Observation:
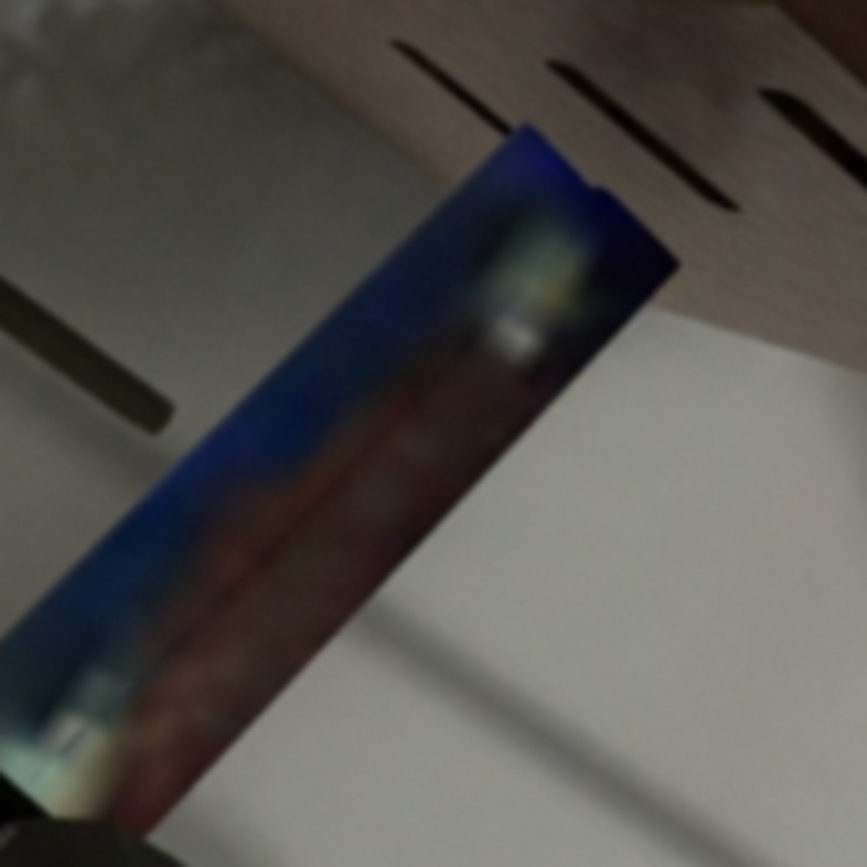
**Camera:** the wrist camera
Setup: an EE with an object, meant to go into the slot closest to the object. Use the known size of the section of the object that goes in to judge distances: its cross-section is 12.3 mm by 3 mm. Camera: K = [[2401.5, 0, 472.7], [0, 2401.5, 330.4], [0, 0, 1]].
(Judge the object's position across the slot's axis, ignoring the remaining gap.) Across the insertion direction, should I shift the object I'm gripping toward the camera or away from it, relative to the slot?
I should shift it toward the camera.

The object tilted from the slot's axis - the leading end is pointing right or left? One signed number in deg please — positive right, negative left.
+10

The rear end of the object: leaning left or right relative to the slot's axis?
left

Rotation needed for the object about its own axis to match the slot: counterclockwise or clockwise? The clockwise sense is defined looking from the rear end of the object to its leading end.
clockwise

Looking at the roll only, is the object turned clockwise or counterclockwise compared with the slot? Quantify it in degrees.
counterclockwise, 8°
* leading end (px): x=607, y=189
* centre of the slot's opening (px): x=644, y=137
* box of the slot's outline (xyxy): [536, 58, 750, 216]
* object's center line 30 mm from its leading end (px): x=195, y=614
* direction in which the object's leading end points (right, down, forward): [0.69, -0.72, 0.08]
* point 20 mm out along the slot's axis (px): x=421, y=464
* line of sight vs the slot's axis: 78°
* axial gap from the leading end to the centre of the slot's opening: 0.29 cm
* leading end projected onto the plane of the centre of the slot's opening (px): x=638, y=143
